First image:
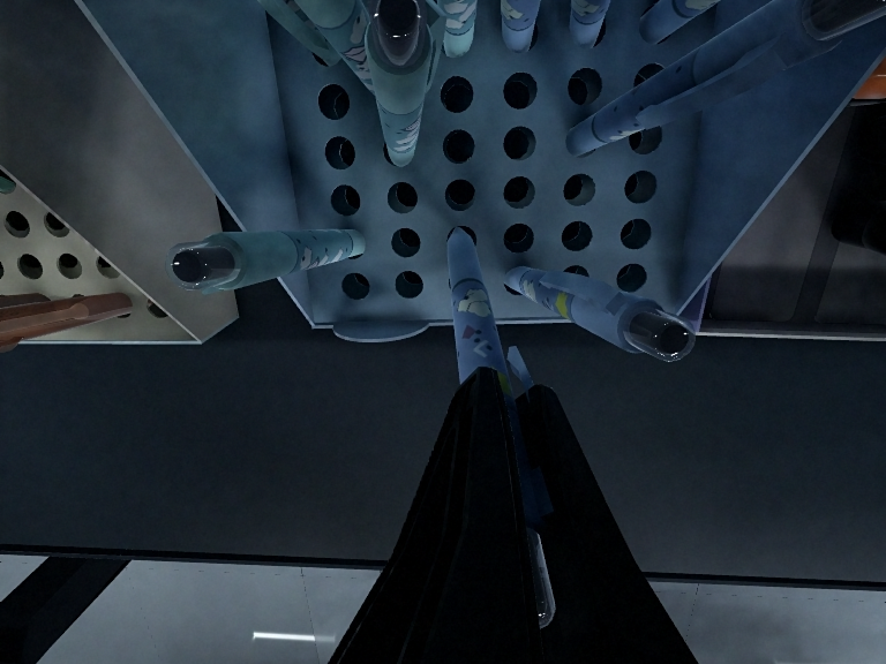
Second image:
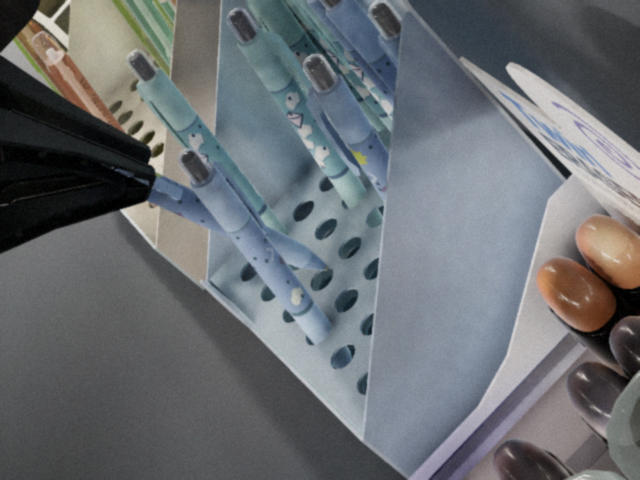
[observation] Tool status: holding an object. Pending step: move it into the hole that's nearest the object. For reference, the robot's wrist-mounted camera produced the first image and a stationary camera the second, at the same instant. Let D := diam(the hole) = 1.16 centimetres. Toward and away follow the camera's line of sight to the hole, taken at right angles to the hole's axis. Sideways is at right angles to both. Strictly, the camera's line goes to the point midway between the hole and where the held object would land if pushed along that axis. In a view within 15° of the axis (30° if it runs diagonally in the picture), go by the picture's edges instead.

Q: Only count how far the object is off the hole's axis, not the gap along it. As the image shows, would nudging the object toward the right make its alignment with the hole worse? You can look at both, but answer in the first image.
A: No
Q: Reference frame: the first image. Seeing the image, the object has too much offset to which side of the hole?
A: The left
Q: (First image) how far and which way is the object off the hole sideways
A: 1.7 mm left
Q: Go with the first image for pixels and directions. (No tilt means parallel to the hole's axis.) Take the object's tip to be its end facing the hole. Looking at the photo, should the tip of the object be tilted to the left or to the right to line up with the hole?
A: To the right.
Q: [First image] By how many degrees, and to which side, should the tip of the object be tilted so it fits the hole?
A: 7° to the right
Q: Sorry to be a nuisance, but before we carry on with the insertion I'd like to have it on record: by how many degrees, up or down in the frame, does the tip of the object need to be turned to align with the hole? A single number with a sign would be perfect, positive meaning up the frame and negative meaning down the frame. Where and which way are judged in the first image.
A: -13°
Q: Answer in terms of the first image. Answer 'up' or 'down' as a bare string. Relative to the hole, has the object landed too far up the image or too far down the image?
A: up
